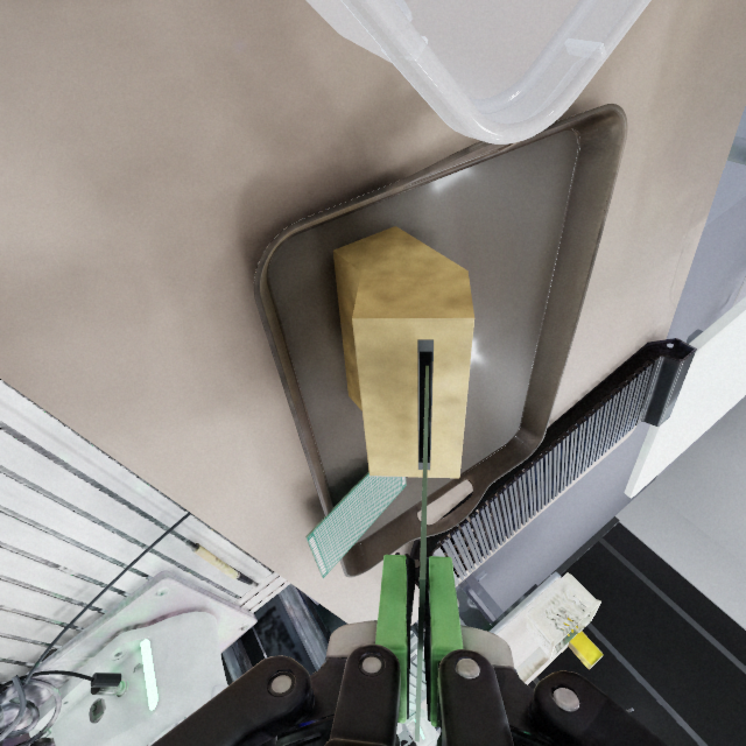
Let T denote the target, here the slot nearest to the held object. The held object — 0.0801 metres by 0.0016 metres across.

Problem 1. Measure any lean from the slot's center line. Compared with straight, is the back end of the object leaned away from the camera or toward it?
Toward the camera
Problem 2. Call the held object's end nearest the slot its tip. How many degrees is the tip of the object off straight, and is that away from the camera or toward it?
13.4°, away from the camera
